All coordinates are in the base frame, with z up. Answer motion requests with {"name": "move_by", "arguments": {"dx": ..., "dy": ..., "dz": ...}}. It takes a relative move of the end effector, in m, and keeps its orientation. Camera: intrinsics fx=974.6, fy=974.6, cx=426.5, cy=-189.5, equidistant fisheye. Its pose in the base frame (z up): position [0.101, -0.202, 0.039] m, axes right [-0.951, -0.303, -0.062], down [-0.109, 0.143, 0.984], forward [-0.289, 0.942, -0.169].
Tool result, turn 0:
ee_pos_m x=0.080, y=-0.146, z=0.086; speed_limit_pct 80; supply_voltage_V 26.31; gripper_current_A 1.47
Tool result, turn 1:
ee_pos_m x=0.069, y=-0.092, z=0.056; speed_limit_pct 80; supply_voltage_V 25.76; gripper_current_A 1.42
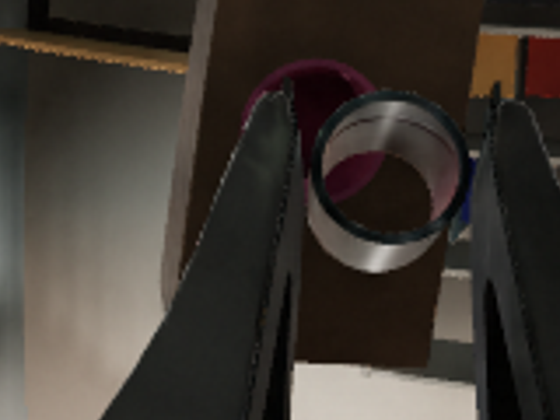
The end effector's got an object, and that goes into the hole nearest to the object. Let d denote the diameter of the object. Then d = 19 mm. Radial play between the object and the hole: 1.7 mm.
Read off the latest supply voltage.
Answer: 25.76 V
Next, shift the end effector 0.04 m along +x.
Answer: {"name": "move_by", "arguments": {"dx": 0.040, "dy": 0.000, "dz": 0.000}}
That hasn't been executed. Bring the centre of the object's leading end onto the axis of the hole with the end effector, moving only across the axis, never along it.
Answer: {"name": "move_by", "arguments": {"dx": 0.004, "dy": 0.000, "dz": -0.006}}
